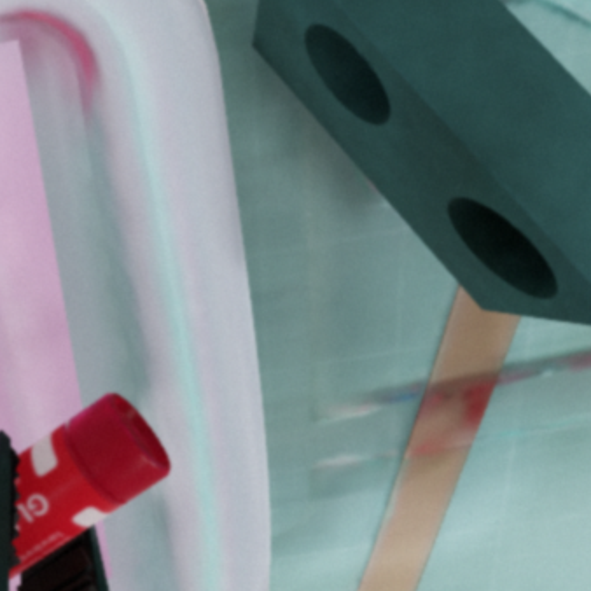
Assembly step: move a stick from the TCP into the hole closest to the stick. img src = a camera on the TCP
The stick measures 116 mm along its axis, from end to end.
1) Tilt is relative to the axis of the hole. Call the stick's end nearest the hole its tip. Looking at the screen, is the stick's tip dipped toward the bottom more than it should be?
No

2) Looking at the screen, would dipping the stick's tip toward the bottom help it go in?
Yes

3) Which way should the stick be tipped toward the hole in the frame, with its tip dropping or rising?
dropping

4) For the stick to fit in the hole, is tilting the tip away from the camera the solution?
No

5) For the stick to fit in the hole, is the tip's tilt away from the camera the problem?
Yes

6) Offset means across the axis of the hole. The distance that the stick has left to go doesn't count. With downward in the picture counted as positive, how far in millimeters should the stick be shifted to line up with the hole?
+11.8 mm

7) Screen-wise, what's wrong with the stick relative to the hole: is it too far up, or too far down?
It's too far up on the screen.

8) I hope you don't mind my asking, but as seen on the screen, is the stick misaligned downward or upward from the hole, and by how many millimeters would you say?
Upward, 11.8 mm
